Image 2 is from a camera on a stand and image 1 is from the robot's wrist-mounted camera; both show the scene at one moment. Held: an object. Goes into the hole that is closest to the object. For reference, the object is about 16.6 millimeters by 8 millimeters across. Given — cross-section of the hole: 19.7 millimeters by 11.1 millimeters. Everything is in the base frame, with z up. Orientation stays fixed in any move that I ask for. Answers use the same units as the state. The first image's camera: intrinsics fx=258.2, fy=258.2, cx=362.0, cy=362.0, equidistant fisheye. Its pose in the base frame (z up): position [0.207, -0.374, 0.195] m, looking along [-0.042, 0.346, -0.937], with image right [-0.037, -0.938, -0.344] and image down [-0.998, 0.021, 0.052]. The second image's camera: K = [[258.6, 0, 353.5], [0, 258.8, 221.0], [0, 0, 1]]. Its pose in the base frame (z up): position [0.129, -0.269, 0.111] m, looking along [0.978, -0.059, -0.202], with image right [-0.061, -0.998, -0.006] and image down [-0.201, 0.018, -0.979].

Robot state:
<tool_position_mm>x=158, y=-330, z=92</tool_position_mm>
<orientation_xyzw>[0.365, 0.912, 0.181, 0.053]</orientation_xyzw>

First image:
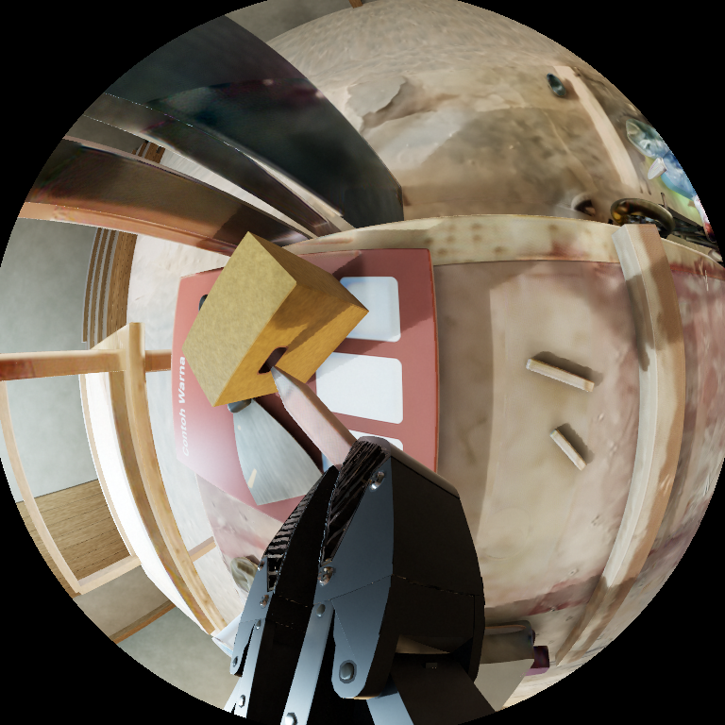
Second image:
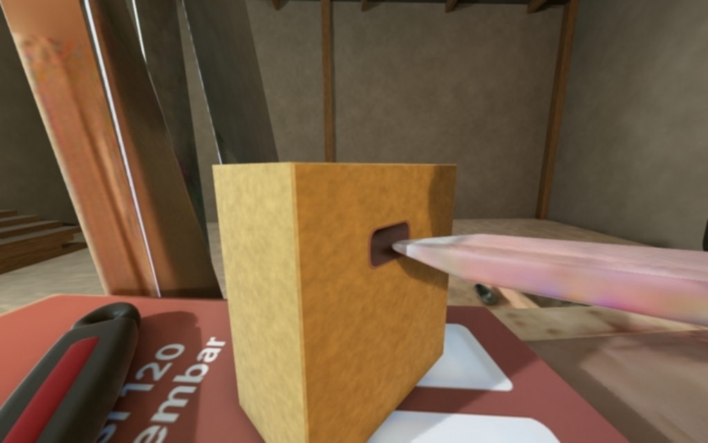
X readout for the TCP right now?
158 mm
